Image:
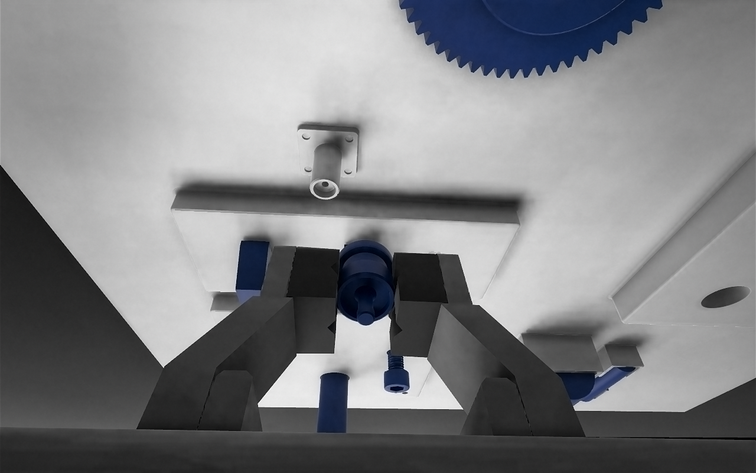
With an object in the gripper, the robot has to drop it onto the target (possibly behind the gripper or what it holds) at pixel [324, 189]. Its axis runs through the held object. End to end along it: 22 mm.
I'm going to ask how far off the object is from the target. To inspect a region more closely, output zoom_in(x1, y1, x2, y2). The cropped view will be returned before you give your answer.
zoom_in(230, 120, 520, 410)
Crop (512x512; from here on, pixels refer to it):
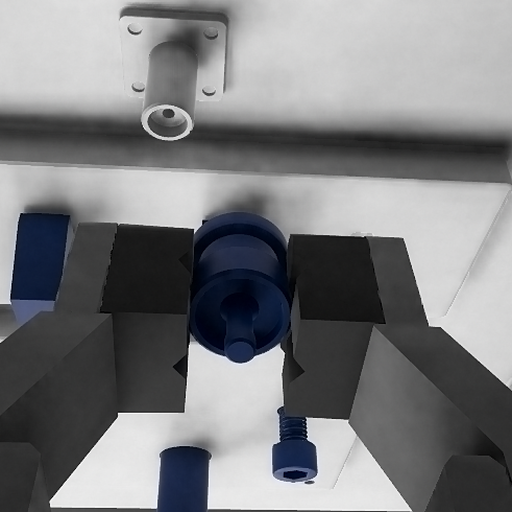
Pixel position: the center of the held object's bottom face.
(238, 256)
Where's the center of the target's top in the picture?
(167, 123)
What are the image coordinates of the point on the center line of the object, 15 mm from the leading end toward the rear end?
(239, 316)
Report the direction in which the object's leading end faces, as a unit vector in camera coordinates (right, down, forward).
[-0.04, -0.44, 0.90]
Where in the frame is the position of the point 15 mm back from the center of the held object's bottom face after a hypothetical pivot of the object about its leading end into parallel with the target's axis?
(237, 350)
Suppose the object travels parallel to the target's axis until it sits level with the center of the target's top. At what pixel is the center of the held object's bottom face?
(239, 143)
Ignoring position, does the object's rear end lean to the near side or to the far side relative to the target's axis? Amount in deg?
24° to the near side
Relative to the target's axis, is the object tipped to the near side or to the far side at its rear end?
near side
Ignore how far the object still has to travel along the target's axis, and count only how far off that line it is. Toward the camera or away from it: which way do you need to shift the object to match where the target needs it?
Toward
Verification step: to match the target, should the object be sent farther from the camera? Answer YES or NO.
NO
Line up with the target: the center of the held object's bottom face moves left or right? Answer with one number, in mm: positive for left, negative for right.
12
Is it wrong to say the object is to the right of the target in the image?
No
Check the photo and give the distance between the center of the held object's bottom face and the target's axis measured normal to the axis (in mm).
12
